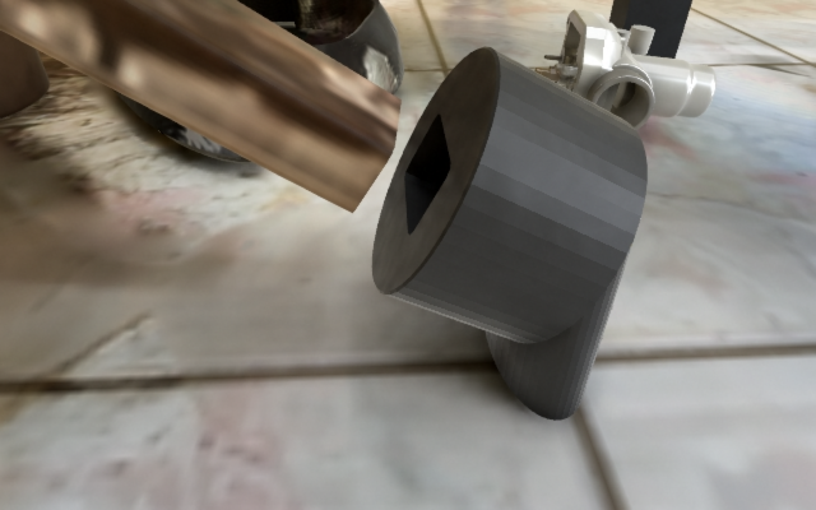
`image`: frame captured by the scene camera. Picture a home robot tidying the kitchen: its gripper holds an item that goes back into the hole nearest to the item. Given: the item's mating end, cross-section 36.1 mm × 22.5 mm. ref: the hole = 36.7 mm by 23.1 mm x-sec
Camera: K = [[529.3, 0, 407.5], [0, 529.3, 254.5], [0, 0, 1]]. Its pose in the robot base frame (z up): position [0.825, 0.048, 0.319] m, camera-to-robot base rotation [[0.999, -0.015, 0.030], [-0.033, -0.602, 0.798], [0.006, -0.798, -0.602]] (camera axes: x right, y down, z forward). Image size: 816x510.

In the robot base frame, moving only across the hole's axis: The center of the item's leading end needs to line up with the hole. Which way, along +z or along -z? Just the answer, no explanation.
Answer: +z
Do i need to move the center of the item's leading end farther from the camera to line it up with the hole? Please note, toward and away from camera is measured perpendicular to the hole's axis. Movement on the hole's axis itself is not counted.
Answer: no
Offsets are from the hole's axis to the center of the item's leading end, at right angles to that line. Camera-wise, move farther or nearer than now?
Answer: Nearer
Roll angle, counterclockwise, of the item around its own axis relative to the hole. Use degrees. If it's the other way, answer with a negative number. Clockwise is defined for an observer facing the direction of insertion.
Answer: -2
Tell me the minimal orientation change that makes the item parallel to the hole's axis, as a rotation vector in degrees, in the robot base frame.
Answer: [2, -5, 3]
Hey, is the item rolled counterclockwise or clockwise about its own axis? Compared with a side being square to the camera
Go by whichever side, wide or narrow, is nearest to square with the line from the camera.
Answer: clockwise
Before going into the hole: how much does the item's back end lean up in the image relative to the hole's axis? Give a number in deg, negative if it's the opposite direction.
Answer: 6
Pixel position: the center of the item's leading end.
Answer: [378, 153]
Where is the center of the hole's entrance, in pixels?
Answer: [424, 171]
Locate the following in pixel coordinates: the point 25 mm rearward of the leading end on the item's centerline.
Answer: [294, 105]
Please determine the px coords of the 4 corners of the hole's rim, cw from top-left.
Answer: [439, 109], [452, 168], [408, 240], [404, 173]
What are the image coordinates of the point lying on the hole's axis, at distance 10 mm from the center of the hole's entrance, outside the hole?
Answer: [392, 156]
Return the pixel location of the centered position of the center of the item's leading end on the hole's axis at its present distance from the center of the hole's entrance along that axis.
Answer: [380, 151]
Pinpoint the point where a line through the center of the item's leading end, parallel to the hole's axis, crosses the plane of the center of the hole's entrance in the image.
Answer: [421, 172]
